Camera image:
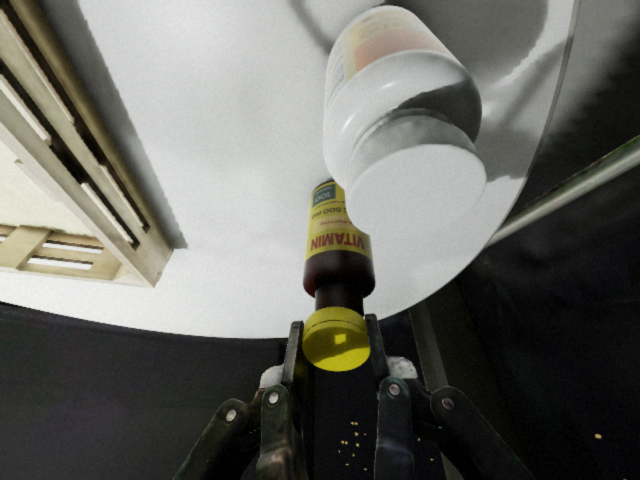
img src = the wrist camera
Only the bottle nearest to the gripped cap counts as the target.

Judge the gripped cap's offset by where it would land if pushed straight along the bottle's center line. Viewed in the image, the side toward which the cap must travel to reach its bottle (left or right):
Right

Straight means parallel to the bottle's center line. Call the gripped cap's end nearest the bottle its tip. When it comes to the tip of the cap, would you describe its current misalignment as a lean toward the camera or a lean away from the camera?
Away
